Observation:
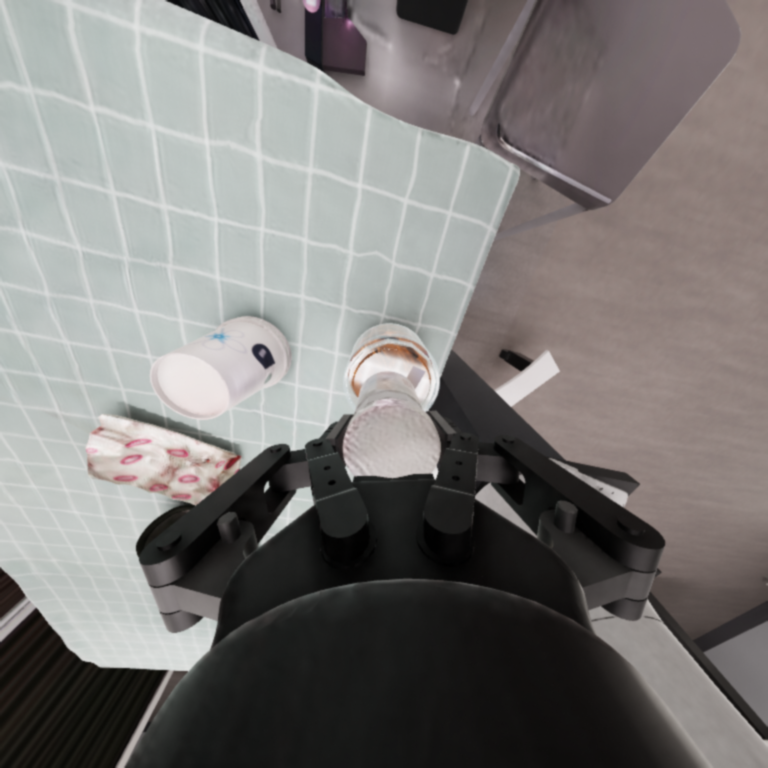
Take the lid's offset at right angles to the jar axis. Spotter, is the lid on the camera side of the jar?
Yes
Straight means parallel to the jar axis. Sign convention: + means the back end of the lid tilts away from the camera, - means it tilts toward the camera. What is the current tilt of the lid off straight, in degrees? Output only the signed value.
-8.2
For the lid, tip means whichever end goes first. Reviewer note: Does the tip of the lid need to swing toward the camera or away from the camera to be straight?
The tip needs to swing 8.2° toward the camera.
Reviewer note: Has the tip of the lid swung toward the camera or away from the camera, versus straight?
The tip has swung 8.2° away from the camera.
